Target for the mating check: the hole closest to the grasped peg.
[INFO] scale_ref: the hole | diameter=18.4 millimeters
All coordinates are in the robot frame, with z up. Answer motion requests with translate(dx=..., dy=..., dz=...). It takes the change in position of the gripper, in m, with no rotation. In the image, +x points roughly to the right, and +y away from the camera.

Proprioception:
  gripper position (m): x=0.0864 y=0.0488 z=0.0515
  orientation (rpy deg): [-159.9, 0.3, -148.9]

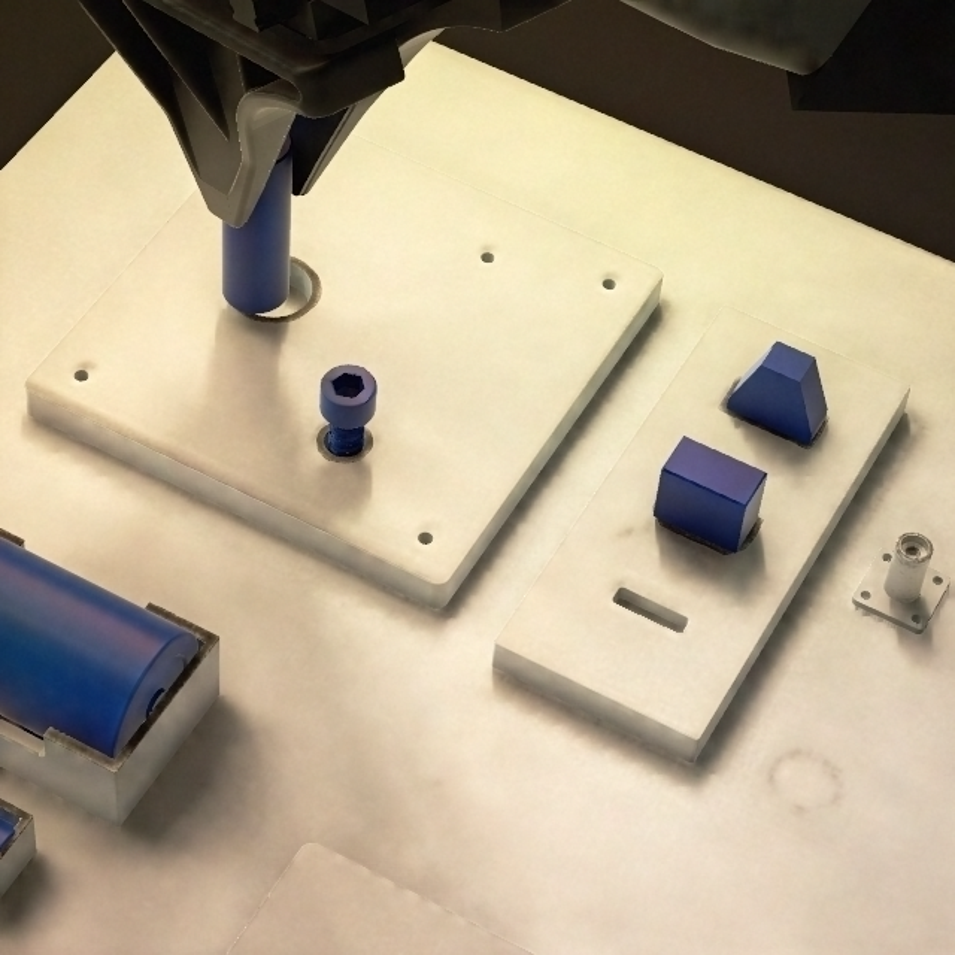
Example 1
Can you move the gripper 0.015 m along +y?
translate(dx=0.0000, dy=0.0150, dz=0.0000)
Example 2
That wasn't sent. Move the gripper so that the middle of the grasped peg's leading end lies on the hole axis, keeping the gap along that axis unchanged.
translate(dx=0.0044, dy=0.0048, dz=0.0000)
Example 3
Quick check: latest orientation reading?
[-159.9, 0.3, -148.9]
